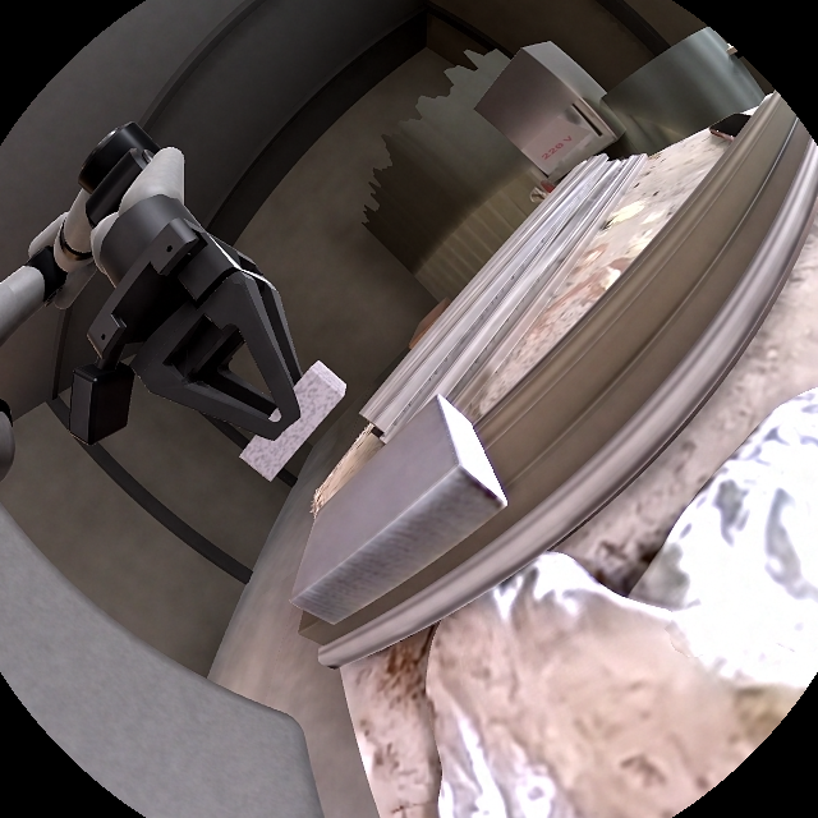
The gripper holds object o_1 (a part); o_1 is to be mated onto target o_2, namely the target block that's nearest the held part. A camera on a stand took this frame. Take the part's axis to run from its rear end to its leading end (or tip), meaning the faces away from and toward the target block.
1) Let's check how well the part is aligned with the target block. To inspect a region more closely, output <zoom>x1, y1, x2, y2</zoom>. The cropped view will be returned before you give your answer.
<zoom>170, 280, 550, 660</zoom>
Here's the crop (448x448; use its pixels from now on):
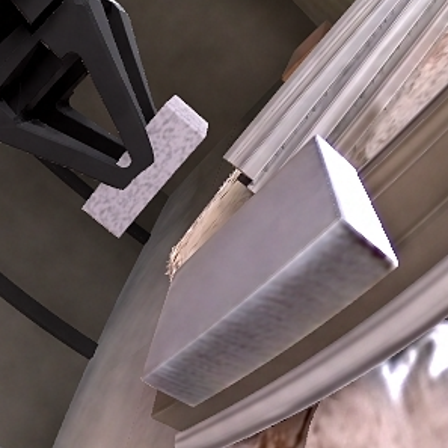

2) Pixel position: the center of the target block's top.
x=228, y=254

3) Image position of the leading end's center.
x=164, y=179

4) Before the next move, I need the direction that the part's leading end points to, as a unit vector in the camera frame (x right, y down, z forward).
[0.72, 0.64, 0.27]

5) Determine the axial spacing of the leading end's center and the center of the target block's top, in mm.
33 mm

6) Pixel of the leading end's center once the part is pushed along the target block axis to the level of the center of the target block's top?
x=223, y=225

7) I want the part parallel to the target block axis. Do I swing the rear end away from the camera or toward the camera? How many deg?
Away, 1°

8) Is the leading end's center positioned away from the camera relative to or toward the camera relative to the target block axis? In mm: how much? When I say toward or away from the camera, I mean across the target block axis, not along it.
Away, 31 mm

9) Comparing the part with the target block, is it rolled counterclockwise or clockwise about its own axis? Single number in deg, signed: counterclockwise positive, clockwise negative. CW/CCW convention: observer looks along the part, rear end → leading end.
11

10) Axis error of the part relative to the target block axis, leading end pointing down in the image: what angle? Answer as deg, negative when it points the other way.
1

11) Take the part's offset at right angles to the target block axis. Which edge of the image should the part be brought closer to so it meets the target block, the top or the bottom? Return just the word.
bottom

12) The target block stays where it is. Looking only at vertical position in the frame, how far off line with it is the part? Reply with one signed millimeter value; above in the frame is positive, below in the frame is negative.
+8 mm

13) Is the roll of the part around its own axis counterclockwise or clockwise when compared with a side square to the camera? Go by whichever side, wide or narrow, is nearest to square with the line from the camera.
Clockwise
